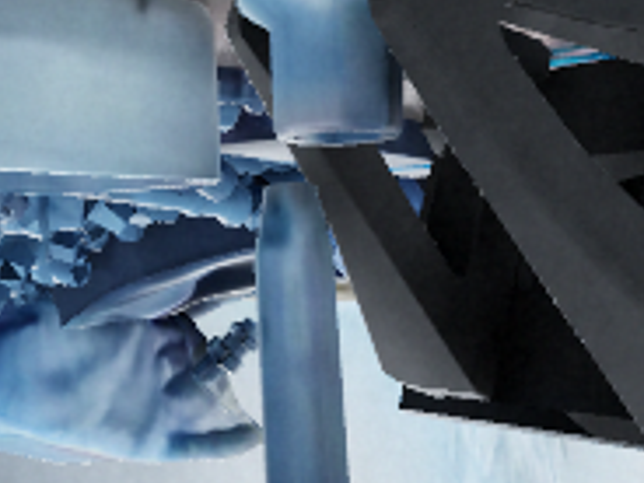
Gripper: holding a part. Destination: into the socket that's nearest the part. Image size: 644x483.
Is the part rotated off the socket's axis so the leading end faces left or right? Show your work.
Leading end at [289, 187]
30 mm back along its center line: [303, 419]
If it were straight, that would be at [296, 416]
The difference has a component of 7.9 px right
At about 7.79 px/mm, that's 7.9 / 7.79 = 1.0 mm
Its back end leans asin(1.0 / 30) = 2° that way, so its leading end points left
Final answer: left

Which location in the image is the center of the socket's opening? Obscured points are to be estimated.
[339, 136]

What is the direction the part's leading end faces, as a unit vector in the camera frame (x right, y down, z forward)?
[-0.06, -0.99, 0.16]

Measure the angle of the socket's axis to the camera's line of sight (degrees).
83

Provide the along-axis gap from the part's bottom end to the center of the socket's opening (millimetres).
4.7

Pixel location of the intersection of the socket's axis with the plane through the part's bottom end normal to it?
[340, 177]

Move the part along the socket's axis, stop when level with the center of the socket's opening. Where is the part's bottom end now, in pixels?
[288, 151]
